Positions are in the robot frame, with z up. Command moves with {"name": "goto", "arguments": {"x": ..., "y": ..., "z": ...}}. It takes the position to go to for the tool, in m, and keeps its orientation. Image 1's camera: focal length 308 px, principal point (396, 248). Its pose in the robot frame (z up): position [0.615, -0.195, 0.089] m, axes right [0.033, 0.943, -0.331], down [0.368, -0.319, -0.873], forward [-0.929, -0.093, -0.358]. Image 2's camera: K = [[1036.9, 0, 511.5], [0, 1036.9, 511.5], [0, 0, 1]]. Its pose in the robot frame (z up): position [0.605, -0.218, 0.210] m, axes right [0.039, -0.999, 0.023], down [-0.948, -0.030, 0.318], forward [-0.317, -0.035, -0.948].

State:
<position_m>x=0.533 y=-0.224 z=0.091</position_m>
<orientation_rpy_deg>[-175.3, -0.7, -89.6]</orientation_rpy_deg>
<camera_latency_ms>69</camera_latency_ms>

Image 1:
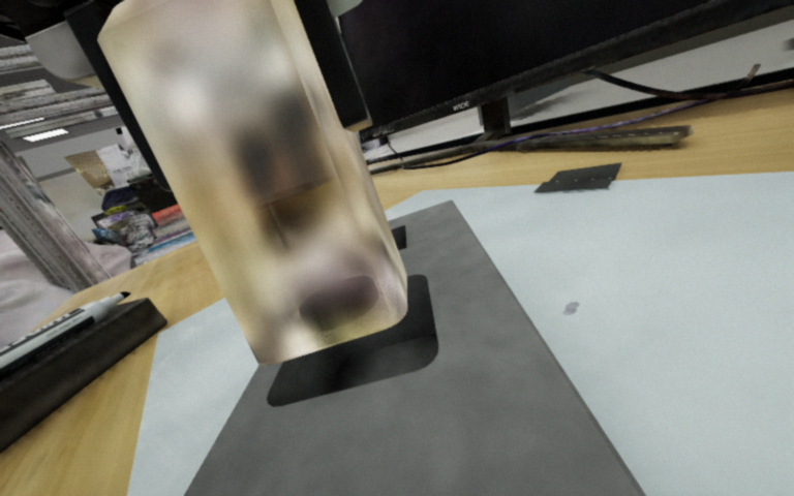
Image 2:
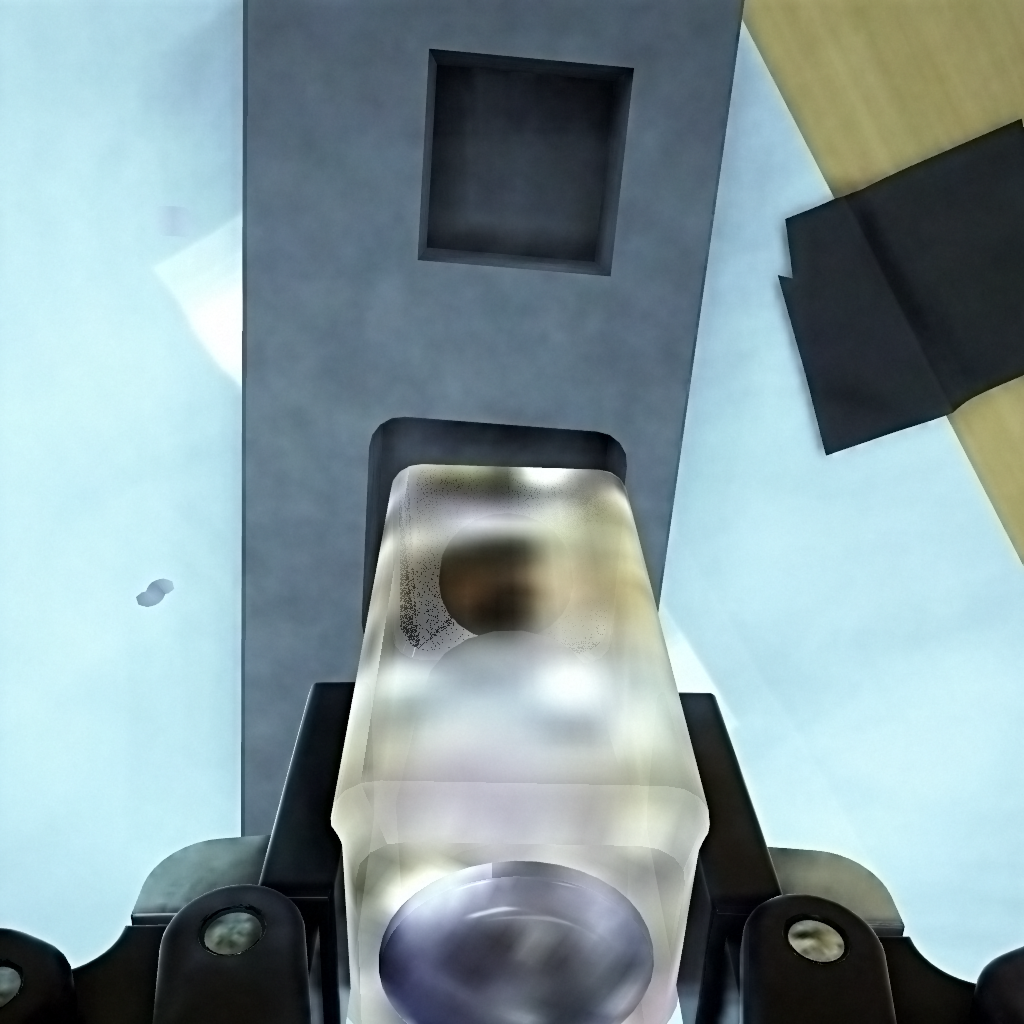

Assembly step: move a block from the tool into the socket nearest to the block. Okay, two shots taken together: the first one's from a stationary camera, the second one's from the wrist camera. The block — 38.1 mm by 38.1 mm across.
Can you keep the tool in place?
{"name": "goto", "arguments": {"x": 0.533, "y": -0.224, "z": 0.091}}
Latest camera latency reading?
69 ms
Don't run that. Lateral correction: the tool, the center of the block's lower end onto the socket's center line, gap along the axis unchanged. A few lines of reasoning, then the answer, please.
Now at x=0.533 y=-0.224 z=0.091
Move by x=0.002 y=0.002 z=0.000
x: 0.533 + 0.002 = 0.535
y: -0.224 + 0.002 = -0.222
z: 0.091 + 0.000 = 0.091
Answer: {"name": "goto", "arguments": {"x": 0.535, "y": -0.222, "z": 0.091}}
